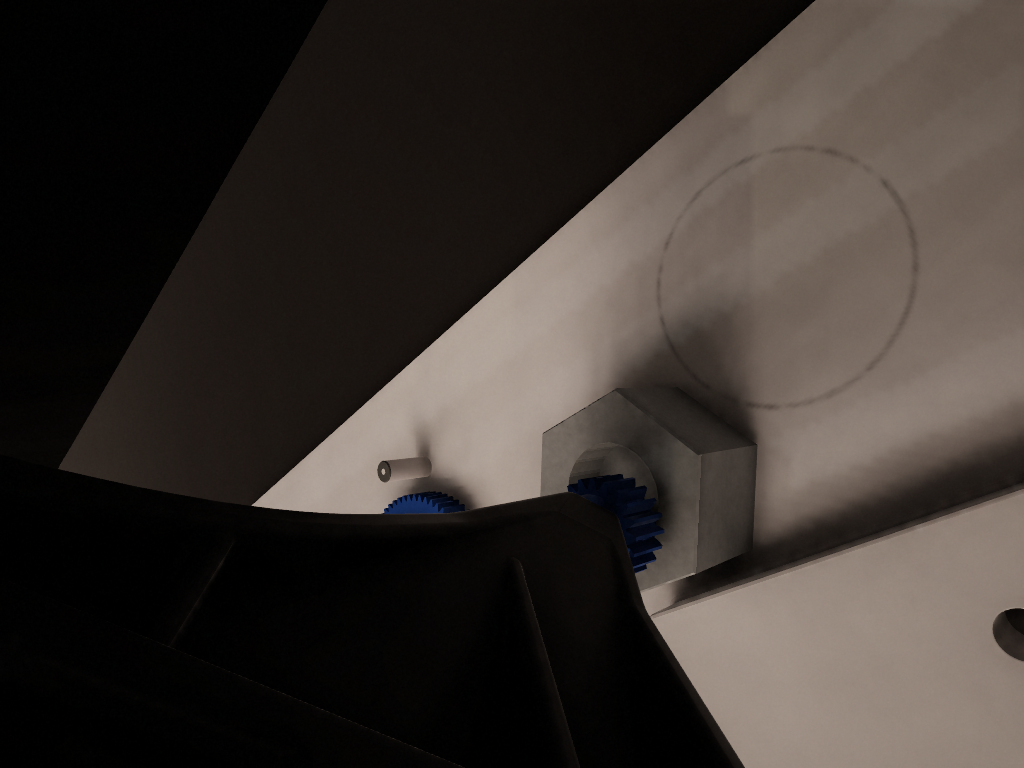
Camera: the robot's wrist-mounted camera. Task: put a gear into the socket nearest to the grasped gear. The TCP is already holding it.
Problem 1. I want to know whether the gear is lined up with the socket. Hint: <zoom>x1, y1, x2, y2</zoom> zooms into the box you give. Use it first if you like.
<zoom>500, 330, 820, 650</zoom>
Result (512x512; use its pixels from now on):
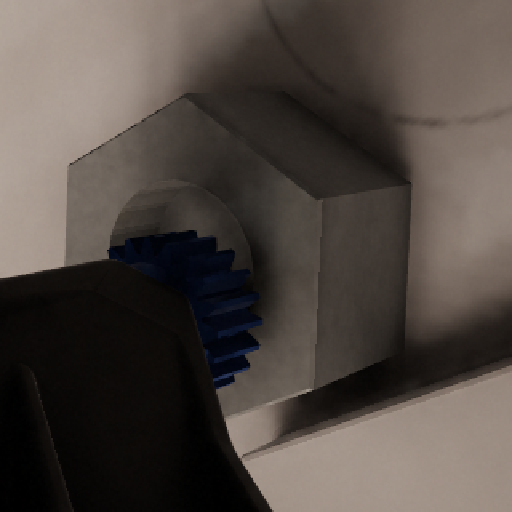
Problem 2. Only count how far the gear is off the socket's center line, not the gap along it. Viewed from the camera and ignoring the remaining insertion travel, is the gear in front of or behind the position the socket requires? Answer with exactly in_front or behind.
in_front
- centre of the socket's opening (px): (177, 267)
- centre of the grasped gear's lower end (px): (193, 309)
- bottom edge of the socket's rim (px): (201, 355)
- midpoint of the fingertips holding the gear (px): (103, 325)
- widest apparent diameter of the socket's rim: 178 px
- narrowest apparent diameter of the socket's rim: 142 px
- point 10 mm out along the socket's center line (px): (135, 276)
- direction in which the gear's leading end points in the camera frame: [0.69, 0.01, 0.72]
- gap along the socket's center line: 4.4 mm
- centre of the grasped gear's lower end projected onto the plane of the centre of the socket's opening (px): (210, 305)
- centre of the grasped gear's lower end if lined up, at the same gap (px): (159, 271)
